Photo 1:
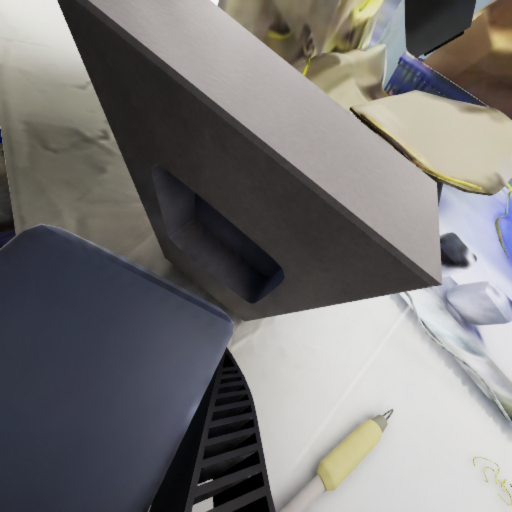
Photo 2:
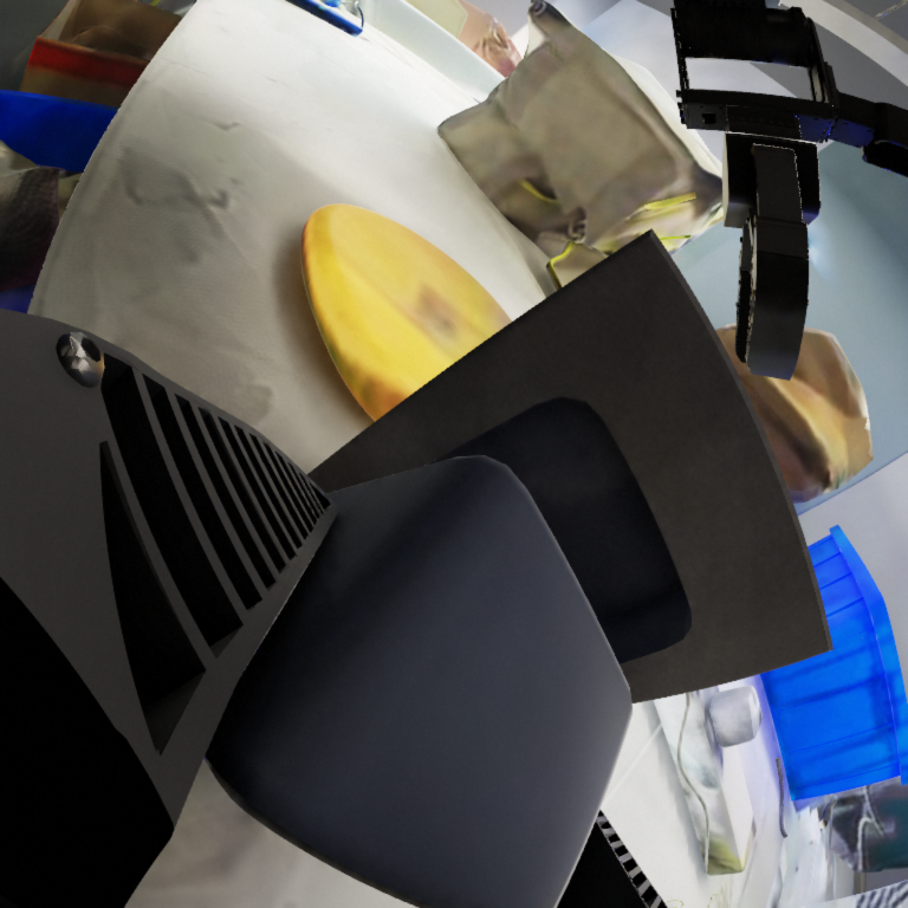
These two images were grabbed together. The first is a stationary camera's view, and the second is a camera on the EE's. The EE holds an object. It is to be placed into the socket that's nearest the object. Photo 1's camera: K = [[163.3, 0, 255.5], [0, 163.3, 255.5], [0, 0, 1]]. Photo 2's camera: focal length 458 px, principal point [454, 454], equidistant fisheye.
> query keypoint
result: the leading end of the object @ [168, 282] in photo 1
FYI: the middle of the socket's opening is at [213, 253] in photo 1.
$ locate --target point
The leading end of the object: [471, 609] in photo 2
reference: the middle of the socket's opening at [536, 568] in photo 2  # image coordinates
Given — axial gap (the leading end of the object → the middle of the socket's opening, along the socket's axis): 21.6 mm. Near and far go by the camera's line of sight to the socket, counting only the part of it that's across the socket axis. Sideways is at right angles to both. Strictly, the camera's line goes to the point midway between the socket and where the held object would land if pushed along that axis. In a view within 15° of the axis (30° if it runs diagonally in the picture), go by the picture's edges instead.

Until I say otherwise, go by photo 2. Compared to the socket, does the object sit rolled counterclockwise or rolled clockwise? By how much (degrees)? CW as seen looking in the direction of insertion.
7° clockwise
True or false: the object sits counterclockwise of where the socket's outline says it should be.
False.
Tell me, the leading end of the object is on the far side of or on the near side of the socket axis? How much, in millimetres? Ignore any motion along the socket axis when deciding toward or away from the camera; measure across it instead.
0.2 mm to the near side
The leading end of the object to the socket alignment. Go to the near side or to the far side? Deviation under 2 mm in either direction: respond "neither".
neither
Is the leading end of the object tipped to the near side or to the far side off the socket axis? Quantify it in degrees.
14° to the near side
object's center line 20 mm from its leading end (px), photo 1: [135, 329]
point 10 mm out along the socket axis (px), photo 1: [198, 268]
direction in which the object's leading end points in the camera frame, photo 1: [0.45, -0.83, 0.34]
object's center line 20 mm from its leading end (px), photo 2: [411, 693]
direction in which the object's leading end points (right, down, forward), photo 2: [0.51, -0.53, 0.68]
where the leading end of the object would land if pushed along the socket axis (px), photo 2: [515, 552]
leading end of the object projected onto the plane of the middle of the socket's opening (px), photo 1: [204, 248]
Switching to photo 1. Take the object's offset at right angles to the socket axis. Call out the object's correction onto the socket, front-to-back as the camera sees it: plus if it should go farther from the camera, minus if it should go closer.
-4.0 mm
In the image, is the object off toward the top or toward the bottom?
Top
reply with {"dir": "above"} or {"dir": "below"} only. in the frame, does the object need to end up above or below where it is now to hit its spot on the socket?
{"dir": "below"}
